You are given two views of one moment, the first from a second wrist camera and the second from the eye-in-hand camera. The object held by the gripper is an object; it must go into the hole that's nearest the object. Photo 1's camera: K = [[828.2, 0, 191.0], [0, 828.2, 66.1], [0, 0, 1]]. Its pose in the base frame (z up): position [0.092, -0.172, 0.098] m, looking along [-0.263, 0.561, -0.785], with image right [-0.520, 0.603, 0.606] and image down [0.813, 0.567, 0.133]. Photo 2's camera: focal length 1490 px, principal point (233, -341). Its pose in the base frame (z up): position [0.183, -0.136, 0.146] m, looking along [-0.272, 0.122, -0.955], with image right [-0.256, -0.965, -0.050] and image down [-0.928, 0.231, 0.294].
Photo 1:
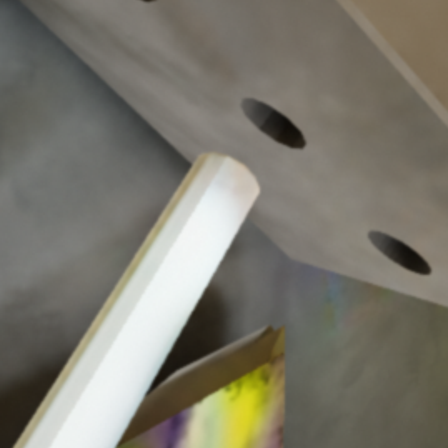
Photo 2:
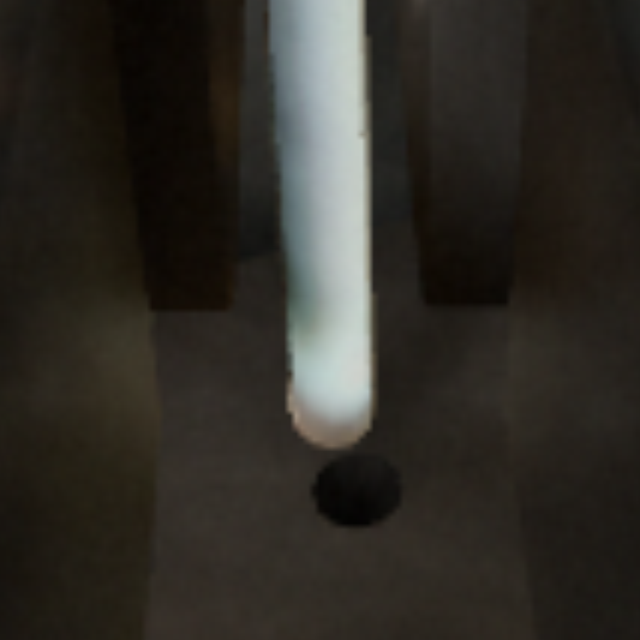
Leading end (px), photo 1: (230, 172)
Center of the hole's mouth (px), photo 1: (272, 123)
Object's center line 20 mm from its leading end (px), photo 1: (137, 326)
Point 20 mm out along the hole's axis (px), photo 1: (163, 272)
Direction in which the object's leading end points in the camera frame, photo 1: [0.48, -0.69, 0.54]
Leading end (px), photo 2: (332, 413)
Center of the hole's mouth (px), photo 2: (357, 489)
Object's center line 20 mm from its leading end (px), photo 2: (326, 276)
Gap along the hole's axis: 6.5 mm
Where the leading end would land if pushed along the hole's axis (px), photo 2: (340, 466)
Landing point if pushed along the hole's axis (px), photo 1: (262, 128)

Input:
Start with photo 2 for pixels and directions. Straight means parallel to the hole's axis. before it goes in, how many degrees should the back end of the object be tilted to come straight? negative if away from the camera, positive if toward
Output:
-13°

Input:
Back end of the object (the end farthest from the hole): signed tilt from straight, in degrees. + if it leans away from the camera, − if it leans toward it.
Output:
-13°

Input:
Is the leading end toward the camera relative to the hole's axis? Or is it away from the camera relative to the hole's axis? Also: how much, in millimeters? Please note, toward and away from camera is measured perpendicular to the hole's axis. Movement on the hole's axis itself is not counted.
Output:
Away, 2.9 mm

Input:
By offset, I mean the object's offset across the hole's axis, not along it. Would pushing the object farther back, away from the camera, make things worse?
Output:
Yes

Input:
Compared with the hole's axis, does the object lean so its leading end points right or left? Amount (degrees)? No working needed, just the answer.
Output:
Left, 4 degrees

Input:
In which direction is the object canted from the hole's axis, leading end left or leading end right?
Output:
Left

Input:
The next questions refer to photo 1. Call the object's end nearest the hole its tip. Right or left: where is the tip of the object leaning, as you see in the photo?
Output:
left
